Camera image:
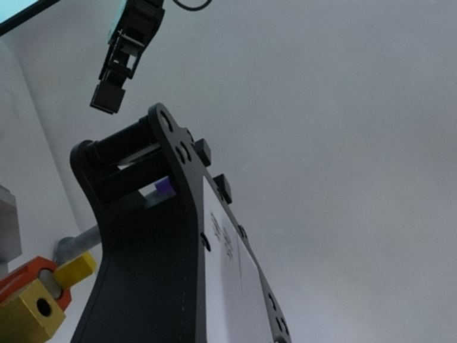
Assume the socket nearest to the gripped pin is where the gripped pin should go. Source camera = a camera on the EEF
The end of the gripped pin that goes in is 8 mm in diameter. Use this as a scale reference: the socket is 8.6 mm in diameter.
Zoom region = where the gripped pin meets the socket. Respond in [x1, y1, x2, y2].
[0, 183, 160, 343]
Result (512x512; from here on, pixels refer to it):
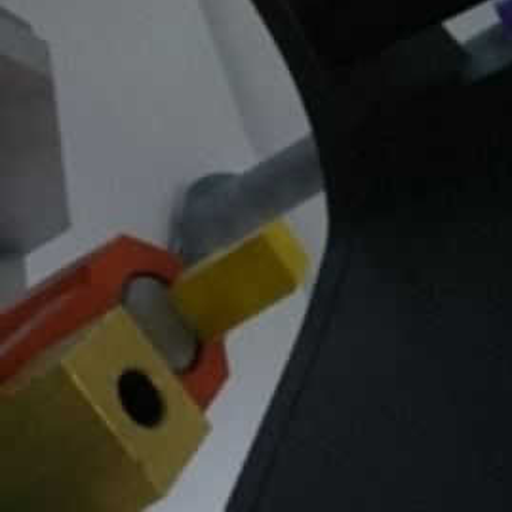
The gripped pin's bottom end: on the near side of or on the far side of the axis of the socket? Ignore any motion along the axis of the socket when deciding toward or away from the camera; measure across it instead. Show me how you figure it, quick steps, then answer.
Leading end at (187, 238), socket at (142, 397)
Gap along the axis ≈ 21.6 mm
Pushed straight in, it lands at (53, 320)
Its miss has a component of 36.3 px to the near side
Scale that way ≈ 4.57 px/mm
Offset = 36.3 / 4.57 = 7.9 mm
Answer: near side
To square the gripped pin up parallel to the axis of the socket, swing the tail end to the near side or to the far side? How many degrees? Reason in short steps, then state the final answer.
Leading end at (187, 238)
10 mm back along its center line: (253, 200)
If it were straight, that would be at (249, 201)
The difference has a component of 4.2 px to the far side
At about 3.34 px/mm, that's 4.2 / 3.34 = 1.3 mm
Its tail end leans asin(1.3 / 10) = 7° that way, so its leading end points to the near side
Answer: 7 degrees to the near side
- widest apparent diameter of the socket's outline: 61 px
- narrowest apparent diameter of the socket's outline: 38 px
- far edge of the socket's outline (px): (157, 386)
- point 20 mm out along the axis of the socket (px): (260, 325)
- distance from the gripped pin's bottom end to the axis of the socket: 17.7 mm
